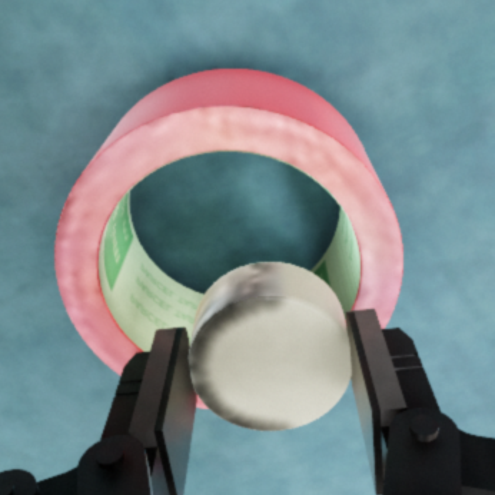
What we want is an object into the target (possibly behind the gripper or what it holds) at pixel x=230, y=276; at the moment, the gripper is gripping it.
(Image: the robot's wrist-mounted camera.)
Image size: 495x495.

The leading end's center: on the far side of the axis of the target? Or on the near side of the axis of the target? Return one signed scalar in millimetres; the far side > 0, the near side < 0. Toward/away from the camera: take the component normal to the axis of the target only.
7

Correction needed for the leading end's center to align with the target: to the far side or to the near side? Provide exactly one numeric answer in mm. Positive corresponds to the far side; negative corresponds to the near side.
-7

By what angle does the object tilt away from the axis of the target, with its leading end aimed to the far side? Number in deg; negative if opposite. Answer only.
1

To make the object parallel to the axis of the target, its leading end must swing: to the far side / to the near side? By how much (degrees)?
Near side, 1°

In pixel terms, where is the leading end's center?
(269, 326)

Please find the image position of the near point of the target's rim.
(230, 150)

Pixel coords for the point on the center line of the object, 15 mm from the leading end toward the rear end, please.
(270, 360)

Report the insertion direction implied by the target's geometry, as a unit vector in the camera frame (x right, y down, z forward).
[-0.01, -0.41, 0.91]

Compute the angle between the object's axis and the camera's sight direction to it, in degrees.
34°

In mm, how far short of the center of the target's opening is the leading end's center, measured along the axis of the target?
14 mm

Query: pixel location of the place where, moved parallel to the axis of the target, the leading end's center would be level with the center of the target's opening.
(268, 298)

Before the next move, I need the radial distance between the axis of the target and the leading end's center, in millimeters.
13 mm
